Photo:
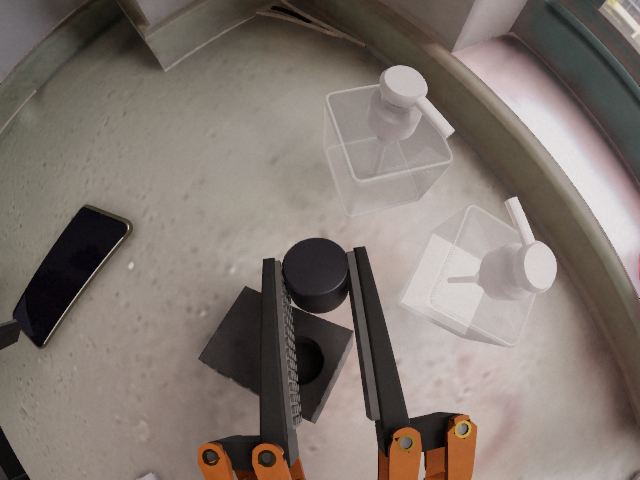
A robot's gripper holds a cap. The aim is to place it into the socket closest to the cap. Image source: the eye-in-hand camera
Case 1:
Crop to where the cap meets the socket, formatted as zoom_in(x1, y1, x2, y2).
zoom_in(220, 230, 430, 440)
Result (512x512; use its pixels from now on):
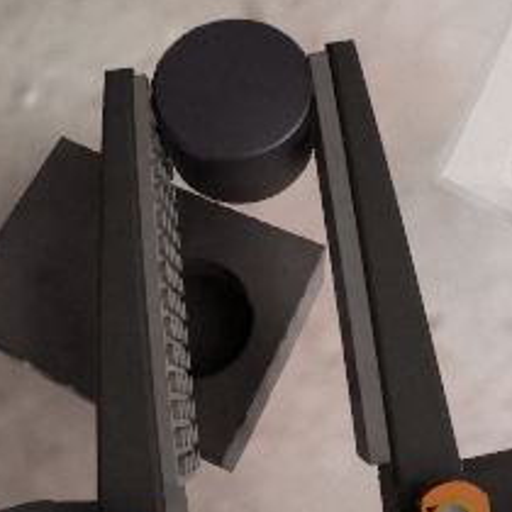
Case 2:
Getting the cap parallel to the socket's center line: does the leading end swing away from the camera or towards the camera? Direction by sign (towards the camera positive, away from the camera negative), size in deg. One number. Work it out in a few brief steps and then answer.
If it were straight, the cap would be seen about 30° from end-on
It's seen about 26° from end-on
Its rear end leans 30 - 26 = 4° towards the camera, so its leading end points away from the camera
Answer: 4
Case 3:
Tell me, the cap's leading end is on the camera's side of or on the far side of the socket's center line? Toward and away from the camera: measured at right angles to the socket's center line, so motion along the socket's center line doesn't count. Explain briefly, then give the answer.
Leading end at x=240, y=135, socket at x=188, y=316
Gap along the axis ≈ 35.7 mm
Pushed straight in, it lands at x=252, y=217
Its miss has a component of 79.7 px away from the camera
Scale that way ≈ 4.39 px/mm
Offset = 79.7 / 4.39 = 18.2 mm
Answer: far side
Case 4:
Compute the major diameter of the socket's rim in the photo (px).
130
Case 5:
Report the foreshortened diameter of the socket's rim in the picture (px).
121
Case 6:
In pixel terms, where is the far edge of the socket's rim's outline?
x=173, y=259
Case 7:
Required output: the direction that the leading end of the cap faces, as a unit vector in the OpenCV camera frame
[0.06, 0.56, 0.83]
